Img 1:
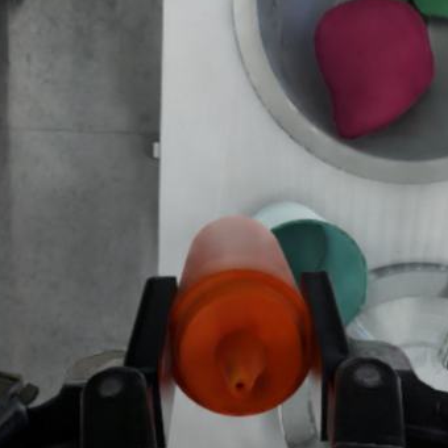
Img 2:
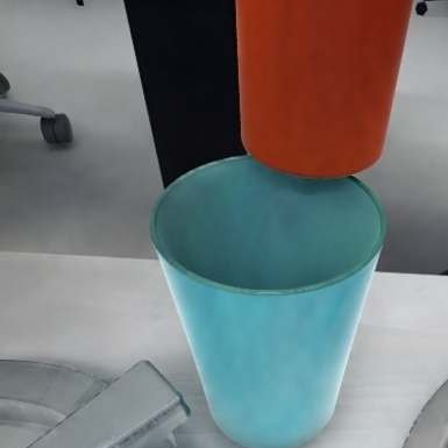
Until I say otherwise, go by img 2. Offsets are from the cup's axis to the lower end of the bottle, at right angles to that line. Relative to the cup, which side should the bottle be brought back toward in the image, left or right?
Left

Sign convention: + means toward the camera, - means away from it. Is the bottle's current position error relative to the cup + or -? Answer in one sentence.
The error is -.

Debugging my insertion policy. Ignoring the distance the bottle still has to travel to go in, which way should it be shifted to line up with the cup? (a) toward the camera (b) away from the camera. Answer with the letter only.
a

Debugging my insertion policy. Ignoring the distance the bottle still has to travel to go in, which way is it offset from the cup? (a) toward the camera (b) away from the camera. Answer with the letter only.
b
